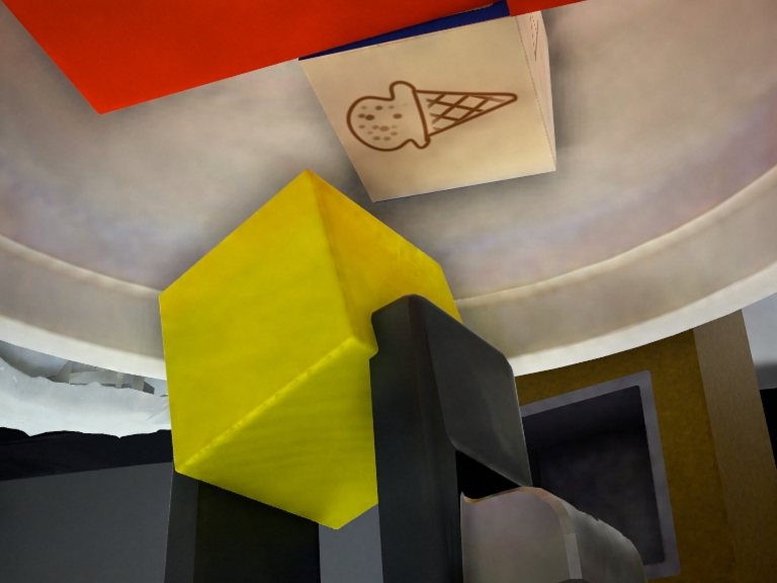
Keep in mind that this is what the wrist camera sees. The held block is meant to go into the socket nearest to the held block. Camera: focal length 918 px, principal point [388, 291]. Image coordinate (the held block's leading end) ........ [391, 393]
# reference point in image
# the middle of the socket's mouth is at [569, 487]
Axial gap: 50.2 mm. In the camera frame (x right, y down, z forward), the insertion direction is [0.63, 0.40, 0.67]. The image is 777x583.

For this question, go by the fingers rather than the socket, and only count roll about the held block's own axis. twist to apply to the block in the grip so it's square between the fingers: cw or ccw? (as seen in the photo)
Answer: cw
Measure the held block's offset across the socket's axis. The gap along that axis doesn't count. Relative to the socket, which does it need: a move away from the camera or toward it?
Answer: toward
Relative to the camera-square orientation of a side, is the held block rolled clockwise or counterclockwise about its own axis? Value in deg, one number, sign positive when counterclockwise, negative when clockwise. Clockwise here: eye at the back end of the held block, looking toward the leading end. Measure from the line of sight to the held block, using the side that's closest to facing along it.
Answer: -36
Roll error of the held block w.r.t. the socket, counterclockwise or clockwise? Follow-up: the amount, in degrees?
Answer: 18° counterclockwise
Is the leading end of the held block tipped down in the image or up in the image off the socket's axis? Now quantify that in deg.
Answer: 1° down
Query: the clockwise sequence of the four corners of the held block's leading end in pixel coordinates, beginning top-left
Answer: [301, 369], [441, 263], [503, 423], [337, 531]
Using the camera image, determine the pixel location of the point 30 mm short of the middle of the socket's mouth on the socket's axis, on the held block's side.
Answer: [477, 439]
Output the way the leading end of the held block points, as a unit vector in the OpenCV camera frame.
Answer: [0.63, 0.41, 0.67]
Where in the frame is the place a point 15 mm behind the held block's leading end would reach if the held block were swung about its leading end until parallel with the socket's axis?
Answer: [322, 357]
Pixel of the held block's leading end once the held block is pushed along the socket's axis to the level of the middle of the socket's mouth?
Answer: [561, 481]
